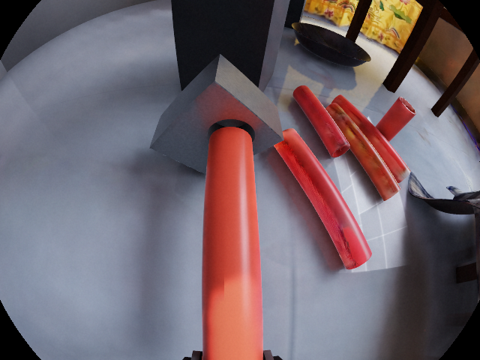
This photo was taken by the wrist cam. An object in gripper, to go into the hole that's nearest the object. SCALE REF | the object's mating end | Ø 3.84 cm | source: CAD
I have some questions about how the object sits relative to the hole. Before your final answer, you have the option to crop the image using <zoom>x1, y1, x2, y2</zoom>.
<zoom>80, 80, 340, 340</zoom>
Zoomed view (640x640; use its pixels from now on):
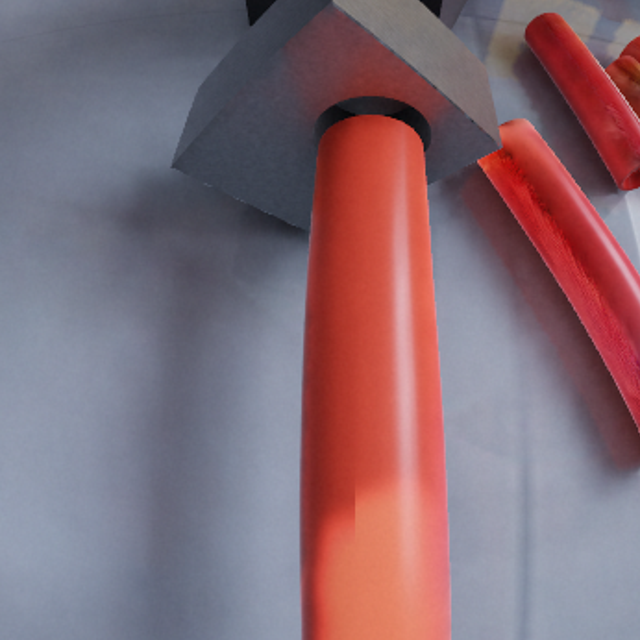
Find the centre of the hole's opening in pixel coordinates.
(371, 138)
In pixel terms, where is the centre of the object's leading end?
(370, 150)
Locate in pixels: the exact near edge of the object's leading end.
(371, 112)
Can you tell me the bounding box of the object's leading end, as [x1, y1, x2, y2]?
[318, 113, 423, 181]
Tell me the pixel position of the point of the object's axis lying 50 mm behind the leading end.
(368, 275)
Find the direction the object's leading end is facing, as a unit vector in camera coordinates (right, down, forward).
[-0.01, -0.87, 0.49]
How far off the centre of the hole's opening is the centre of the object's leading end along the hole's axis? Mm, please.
3.3 mm
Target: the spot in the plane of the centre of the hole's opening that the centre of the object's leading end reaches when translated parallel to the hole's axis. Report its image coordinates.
(371, 143)
